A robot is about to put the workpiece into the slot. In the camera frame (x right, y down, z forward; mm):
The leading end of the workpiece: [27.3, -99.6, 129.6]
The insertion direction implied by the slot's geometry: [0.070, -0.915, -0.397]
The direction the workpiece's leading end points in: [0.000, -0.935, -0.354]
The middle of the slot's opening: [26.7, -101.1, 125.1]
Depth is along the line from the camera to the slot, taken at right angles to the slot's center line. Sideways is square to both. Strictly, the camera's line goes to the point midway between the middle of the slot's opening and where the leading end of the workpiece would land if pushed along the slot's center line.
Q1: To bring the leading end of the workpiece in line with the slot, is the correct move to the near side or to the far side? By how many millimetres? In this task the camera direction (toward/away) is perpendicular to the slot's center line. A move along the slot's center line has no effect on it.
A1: 4 mm to the near side
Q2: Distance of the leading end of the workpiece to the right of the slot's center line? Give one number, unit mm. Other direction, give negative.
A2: 0
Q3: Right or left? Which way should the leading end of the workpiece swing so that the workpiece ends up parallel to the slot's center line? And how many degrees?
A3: 4 deg right
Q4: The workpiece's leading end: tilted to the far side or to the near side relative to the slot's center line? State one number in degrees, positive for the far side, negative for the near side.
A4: 2
